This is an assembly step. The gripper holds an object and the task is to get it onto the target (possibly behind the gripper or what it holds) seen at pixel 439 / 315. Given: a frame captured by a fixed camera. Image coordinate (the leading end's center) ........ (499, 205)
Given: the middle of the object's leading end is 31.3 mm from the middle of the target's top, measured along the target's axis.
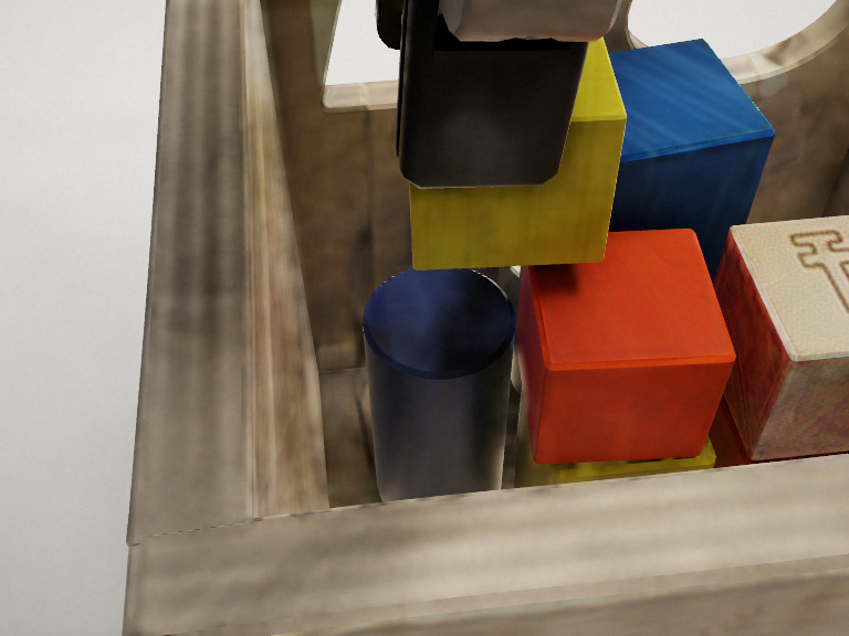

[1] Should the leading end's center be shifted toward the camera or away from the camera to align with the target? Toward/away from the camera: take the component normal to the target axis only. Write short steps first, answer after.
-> Leading end at (499, 205), target at (439, 315)
Gap along the axis ≈ 31.3 mm
Pushed straight on, it lands at (492, 330)
Its miss has a component of 12.9 px toward the camera
Scale that way ≈ 4.03 px/mm
Offset = 12.9 / 4.03 = 3.2 mm
=> Away
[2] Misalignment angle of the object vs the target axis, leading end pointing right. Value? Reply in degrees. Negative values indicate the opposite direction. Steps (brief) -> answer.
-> Leading end at (499, 205)
10 mm back along its center line: (501, 156)
If it were straight, that would be at (502, 157)
The difference has a component of 1.0 px left
At about 6.47 px/mm, that's 1.0 / 6.47 = 0.2 mm
Its rear end leans asin(0.2 / 10) = 1° that way, so its leading end points right
=> 1
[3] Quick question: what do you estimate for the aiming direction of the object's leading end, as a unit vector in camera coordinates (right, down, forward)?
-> [0.03, 0.68, 0.74]
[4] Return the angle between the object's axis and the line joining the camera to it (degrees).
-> 49°
